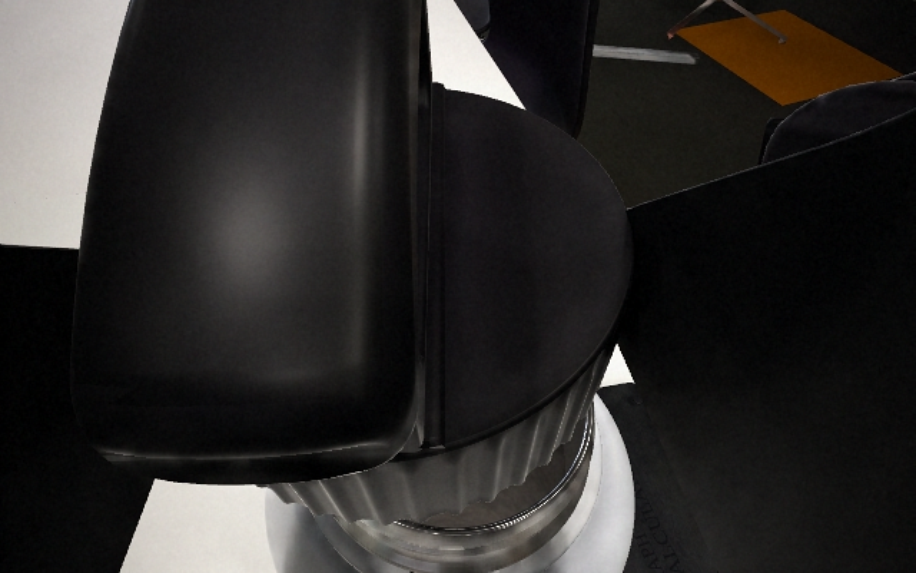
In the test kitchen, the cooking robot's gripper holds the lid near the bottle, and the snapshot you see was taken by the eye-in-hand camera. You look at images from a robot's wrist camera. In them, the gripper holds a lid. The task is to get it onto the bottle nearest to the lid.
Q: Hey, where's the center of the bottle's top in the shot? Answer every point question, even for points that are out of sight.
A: (454, 394)
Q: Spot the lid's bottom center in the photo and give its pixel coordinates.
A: (401, 318)
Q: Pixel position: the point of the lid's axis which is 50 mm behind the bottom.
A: (350, 36)
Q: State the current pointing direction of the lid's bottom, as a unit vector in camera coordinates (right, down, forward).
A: [0.03, 0.62, 0.78]
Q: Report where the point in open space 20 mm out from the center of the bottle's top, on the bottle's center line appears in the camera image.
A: (456, 334)
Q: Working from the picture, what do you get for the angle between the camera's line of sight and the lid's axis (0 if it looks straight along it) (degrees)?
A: 36°
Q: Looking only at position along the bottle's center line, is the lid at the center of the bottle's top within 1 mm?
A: No
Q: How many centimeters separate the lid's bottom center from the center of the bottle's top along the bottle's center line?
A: 2.7 cm
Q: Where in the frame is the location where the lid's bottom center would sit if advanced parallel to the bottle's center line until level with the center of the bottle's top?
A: (406, 402)
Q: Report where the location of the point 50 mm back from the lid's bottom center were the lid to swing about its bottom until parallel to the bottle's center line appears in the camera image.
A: (383, 21)
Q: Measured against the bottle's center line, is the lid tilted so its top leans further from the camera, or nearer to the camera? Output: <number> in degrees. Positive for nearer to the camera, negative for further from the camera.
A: 4
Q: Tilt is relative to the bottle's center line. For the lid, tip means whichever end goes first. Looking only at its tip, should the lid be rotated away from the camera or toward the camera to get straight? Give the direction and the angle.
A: Toward the camera, 4°
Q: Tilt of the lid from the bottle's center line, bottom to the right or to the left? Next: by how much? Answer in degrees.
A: Right, 4°
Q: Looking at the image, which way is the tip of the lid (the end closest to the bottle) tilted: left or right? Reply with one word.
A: right
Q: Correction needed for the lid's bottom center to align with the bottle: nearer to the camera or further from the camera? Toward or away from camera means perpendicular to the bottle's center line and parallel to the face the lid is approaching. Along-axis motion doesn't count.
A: Further
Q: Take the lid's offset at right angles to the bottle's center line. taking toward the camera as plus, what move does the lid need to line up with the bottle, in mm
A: -2 mm
